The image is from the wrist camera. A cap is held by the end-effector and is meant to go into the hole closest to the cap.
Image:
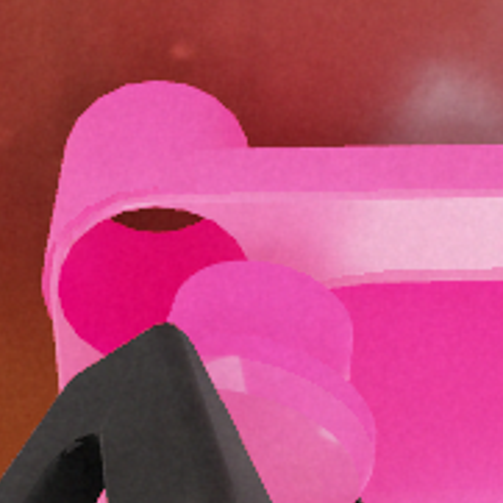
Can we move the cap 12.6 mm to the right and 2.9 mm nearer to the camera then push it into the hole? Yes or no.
No. That move goes the wrong way. Tilt the cap's rear end 15° to the right and 11° nearer to the camera, pivoting on its leading end. Move the cap 12.6 mm to the left and 2.9 mm nearer to the camera. Then guide it straight in.
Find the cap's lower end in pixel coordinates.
[262, 325]
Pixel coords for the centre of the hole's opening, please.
[155, 289]
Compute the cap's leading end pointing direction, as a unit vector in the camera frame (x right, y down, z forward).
[0.18, -0.63, 0.76]
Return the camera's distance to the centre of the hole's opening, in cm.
12.3 cm
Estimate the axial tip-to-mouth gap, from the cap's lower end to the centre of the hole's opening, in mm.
4.7
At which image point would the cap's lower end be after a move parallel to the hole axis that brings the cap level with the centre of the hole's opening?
[258, 301]
